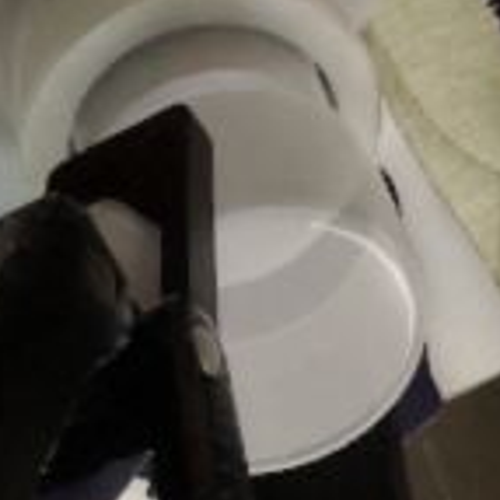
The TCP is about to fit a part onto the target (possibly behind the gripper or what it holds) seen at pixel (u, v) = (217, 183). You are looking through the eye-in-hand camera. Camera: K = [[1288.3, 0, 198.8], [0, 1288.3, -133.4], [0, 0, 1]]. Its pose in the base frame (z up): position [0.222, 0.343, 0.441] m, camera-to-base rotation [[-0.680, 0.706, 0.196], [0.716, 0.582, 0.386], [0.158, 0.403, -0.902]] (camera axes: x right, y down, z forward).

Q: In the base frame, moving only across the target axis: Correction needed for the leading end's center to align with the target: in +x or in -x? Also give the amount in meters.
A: 0.000 m

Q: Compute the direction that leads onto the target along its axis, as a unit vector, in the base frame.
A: [0.00, 0.00, -1.00]

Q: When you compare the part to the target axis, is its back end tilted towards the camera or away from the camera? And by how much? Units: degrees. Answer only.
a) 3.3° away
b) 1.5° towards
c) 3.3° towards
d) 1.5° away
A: c

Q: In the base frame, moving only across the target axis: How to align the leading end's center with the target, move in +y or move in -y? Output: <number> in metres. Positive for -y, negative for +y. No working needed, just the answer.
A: 0.000
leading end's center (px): (227, 221)
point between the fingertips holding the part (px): (221, 260)
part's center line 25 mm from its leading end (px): (261, 341)
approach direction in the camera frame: [-0.16, -0.40, 0.90]
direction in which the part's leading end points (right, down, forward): [-0.15, -0.35, 0.92]
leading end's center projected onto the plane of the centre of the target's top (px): (217, 185)
